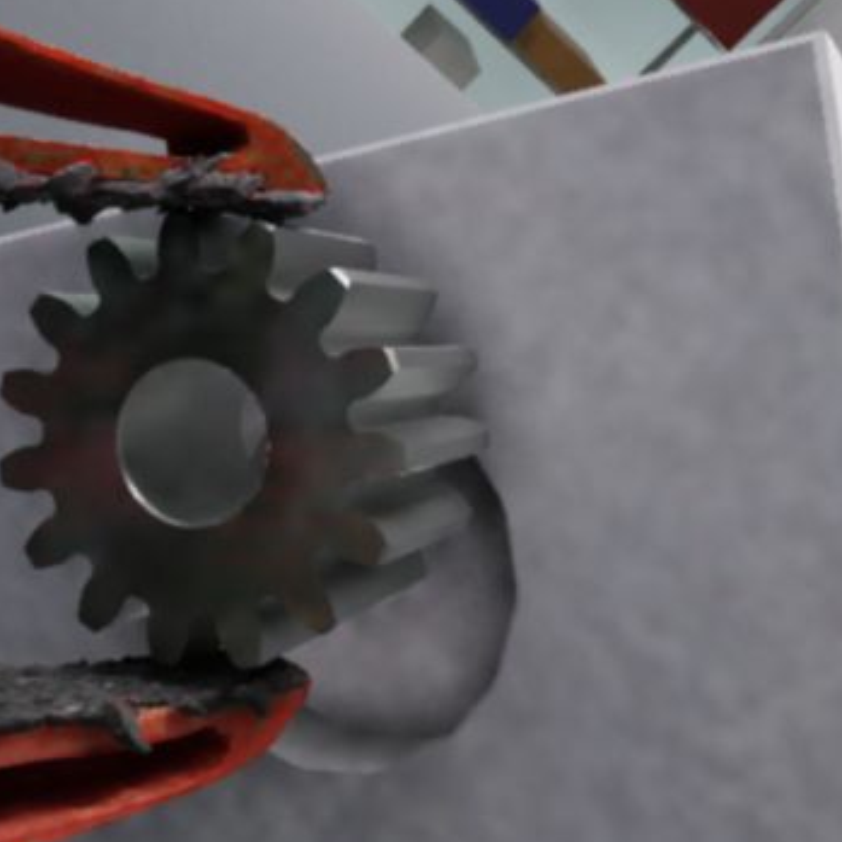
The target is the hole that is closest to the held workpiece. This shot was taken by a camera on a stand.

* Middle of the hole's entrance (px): (327, 571)
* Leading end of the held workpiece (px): (304, 426)
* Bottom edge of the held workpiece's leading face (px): (339, 618)
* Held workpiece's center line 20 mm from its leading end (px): (216, 439)
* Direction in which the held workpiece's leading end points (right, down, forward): [0.29, -0.05, 0.96]
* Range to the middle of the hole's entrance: 15.3 cm
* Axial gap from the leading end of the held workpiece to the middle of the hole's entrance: 4.3 mm
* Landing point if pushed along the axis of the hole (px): (323, 425)

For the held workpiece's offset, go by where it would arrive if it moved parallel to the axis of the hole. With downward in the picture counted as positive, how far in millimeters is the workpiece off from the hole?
-16.2 mm

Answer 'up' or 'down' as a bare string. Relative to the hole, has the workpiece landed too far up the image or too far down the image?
up

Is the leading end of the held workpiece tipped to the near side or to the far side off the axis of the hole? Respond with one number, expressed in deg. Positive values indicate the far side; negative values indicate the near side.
+6

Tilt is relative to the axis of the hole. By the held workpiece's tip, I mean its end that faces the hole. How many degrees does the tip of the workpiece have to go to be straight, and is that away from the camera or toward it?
6°, toward the camera

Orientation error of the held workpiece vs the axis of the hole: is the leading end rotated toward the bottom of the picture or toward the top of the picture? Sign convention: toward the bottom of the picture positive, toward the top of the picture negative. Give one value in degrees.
-2

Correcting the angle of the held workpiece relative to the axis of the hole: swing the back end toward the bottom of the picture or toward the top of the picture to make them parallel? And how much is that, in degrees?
Up, 2 degrees
